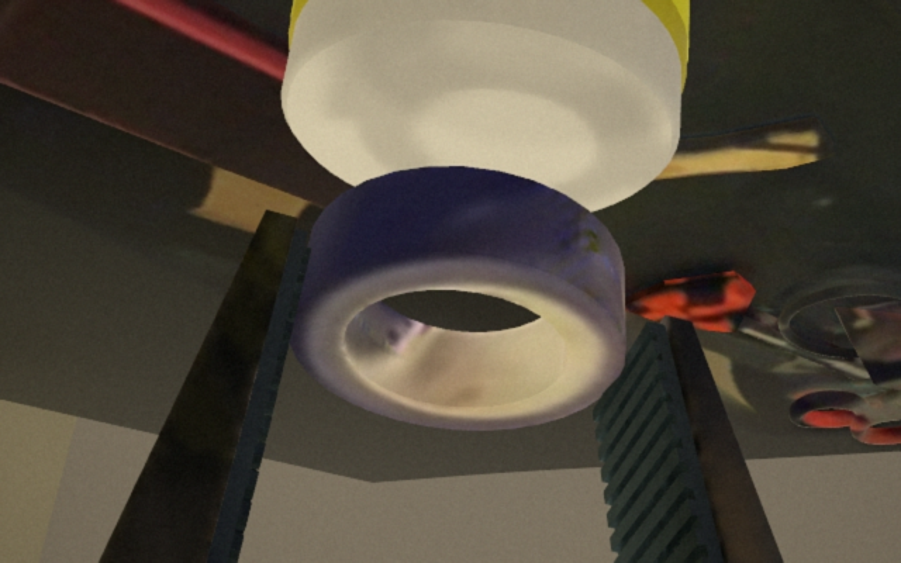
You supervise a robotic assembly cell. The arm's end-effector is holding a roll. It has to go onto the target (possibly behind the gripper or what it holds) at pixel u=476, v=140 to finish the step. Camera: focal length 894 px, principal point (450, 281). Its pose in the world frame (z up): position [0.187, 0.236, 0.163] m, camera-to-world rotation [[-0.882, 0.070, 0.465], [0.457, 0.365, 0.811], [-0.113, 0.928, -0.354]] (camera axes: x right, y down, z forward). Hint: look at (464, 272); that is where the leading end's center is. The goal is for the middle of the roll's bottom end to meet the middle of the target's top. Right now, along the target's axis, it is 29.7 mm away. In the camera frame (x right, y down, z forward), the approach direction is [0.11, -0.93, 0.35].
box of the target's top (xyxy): [281, 16, 677, 223]
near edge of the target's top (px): (490, 17)
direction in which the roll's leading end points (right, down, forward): [0.09, -0.80, 0.59]
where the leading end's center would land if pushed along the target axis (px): (481, 124)
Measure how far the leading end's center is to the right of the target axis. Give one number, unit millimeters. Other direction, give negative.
0.5
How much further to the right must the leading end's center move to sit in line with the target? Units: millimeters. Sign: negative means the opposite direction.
-0.5
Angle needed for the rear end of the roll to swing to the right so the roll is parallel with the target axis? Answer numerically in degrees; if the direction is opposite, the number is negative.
-0.8
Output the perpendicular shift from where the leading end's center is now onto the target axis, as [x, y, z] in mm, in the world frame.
[3.4, 5.1, 0.0]
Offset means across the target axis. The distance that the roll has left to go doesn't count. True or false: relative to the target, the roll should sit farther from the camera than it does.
True
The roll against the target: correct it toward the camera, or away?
away
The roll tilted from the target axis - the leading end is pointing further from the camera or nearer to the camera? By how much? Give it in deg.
further, 15.2°
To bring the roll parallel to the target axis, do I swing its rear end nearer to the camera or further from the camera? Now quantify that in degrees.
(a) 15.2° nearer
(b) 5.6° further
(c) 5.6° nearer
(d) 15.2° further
d
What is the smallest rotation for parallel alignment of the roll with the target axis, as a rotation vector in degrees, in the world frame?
[-13, 8, 0]
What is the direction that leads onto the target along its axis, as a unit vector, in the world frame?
[0.00, 0.00, -1.00]
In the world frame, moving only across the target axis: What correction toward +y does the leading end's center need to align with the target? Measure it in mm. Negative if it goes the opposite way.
5.1
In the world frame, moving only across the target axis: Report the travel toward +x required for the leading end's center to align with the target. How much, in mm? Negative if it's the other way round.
3.4
